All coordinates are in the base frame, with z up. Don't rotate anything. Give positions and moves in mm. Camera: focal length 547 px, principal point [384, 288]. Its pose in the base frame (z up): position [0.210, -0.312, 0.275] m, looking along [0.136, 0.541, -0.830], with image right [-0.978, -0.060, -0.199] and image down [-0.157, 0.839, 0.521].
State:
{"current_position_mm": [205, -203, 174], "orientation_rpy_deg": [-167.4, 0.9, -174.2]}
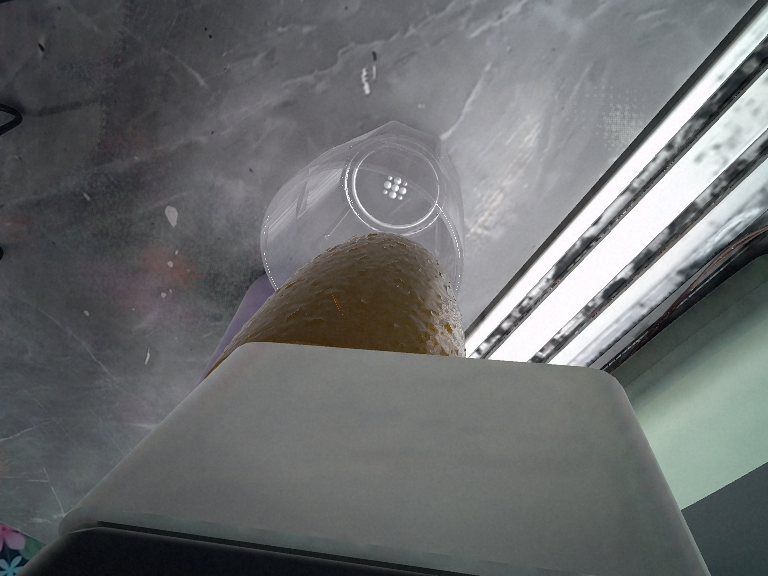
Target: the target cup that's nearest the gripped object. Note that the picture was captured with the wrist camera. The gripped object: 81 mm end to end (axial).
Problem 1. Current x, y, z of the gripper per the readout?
[205, -203, 174]
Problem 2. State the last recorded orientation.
[-167.4, 0.9, -174.2]
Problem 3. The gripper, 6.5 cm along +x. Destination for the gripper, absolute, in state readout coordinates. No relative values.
[270, -203, 174]
